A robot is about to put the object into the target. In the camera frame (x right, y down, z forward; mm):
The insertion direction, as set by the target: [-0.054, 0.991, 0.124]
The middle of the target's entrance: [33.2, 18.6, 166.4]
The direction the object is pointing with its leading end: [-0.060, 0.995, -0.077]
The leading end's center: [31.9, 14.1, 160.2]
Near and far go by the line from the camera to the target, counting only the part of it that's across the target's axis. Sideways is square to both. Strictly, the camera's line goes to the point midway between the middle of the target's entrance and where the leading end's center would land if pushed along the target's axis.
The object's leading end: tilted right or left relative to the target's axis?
Right
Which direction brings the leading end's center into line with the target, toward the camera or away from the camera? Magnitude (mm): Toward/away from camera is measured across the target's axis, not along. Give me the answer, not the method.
Away, 5.8 mm
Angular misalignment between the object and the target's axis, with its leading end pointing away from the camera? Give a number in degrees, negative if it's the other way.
-11
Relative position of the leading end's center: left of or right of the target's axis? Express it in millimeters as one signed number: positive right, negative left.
-0.3
